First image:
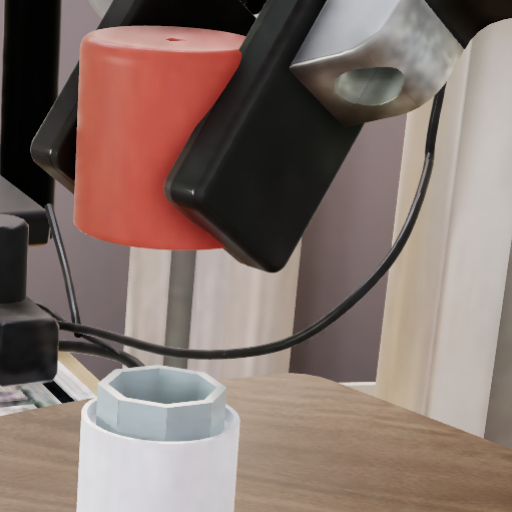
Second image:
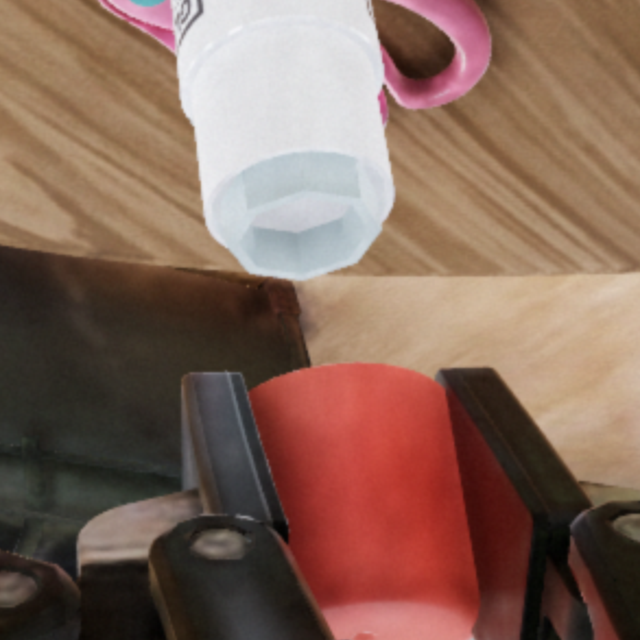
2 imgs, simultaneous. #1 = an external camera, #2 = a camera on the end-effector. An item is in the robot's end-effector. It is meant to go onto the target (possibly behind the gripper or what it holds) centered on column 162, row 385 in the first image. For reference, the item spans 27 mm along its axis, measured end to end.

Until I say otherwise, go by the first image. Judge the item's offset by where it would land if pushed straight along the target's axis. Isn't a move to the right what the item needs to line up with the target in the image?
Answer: Yes

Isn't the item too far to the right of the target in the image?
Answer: No

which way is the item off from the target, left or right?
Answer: left

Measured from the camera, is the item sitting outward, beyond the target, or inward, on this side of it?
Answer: Inward

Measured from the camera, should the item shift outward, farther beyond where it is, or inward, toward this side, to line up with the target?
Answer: Outward
